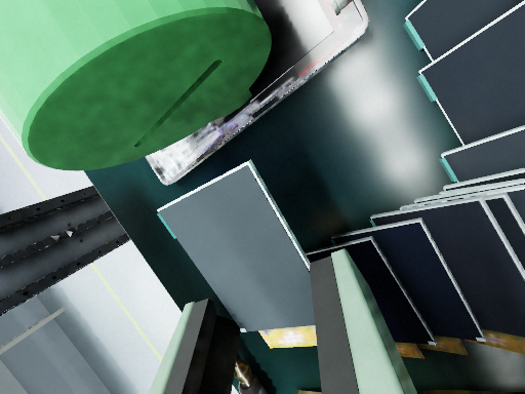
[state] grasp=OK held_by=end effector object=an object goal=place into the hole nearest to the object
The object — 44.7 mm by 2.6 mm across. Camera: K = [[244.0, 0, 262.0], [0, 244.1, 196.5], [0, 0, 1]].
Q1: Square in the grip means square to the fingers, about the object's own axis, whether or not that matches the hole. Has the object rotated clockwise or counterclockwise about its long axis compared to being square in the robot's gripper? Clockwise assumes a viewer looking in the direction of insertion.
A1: Counterclockwise

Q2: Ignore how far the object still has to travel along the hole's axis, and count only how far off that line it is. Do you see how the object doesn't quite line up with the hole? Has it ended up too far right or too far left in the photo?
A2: It's ended up too far left.

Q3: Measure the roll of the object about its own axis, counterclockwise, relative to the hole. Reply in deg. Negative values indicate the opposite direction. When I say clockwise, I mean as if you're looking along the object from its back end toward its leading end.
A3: -1

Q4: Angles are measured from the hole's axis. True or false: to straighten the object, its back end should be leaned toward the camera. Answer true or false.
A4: true

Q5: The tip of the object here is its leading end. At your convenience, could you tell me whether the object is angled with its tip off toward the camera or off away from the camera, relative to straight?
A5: Toward
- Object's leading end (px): (195, 188)
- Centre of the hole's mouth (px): (171, 110)
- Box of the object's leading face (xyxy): [155, 159, 248, 210]
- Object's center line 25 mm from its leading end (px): (235, 250)
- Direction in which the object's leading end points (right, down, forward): [-0.50, -0.84, -0.21]
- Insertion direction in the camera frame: [-0.52, -0.85, -0.10]
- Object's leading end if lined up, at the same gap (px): (213, 177)
